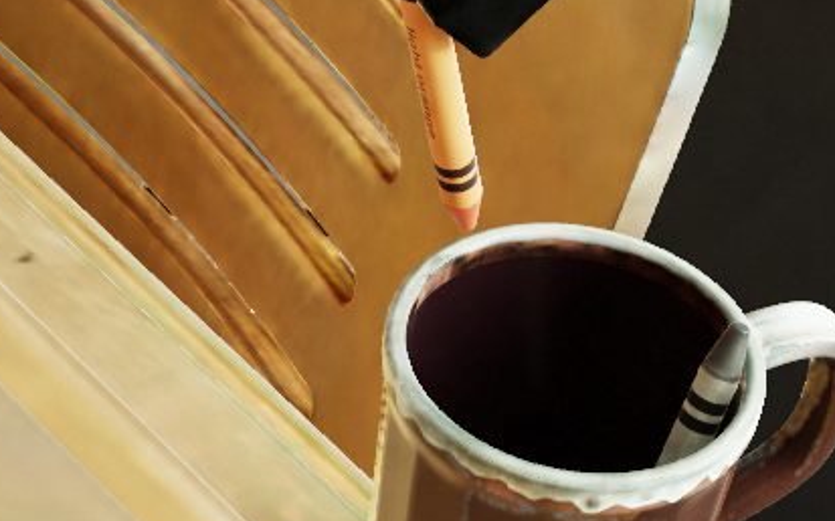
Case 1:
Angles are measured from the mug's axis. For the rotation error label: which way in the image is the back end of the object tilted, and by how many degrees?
Left, 13°

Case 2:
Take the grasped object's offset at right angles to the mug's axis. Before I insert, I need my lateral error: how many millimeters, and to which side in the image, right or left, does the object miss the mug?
25.5 mm, left

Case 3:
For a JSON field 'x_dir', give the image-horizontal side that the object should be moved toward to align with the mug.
right

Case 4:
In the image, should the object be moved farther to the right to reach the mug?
Yes

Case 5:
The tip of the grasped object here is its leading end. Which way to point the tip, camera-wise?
Toward the camera.

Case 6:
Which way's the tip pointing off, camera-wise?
Away from the camera.

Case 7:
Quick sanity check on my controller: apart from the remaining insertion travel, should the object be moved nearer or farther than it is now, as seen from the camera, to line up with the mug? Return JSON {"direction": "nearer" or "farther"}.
{"direction": "nearer"}

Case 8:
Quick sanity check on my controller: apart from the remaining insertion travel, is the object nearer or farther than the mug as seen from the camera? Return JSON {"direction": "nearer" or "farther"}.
{"direction": "farther"}
